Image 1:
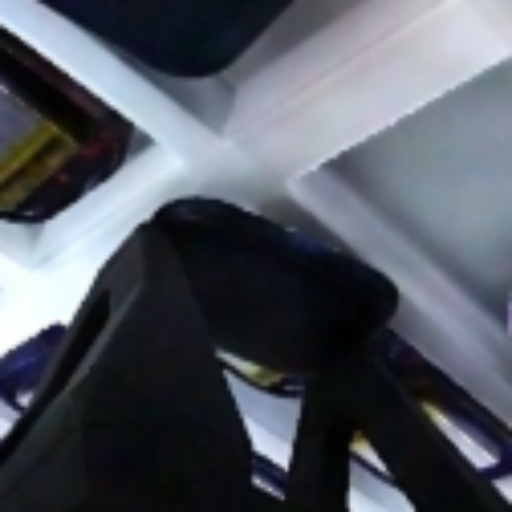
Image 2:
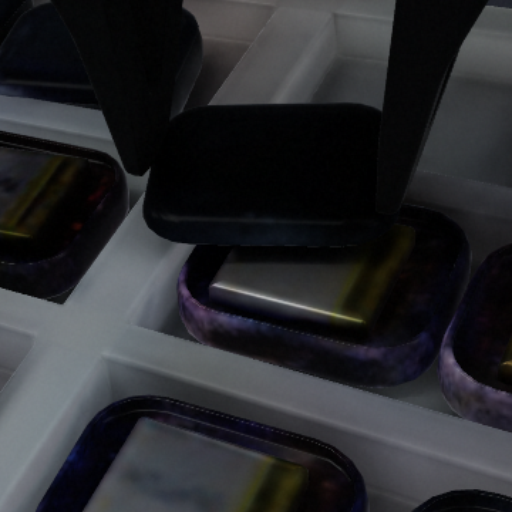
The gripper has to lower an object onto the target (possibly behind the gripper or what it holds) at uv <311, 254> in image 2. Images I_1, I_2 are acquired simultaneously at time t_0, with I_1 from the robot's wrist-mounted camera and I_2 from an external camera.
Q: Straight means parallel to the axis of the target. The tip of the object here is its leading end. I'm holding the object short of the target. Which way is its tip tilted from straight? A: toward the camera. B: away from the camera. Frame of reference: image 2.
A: B
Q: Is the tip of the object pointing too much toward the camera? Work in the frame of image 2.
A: No
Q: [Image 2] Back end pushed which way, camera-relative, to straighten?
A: Away from the camera.
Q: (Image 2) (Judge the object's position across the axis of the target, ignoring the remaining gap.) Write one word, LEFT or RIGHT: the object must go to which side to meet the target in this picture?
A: RIGHT
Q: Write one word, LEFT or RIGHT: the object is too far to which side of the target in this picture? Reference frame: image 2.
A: LEFT
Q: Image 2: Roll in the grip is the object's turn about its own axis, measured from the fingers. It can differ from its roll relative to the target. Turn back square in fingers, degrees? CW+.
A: +11°
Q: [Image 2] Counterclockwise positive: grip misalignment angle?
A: +11°
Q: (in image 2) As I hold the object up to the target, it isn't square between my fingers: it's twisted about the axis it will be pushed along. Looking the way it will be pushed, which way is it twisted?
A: Counterclockwise
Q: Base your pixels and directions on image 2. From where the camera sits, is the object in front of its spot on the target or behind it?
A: behind
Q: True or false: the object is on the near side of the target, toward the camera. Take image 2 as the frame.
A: False
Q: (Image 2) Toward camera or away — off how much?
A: 17.9 mm away from the camera.
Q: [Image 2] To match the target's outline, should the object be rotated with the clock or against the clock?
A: with
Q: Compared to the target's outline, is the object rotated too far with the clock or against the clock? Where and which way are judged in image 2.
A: against
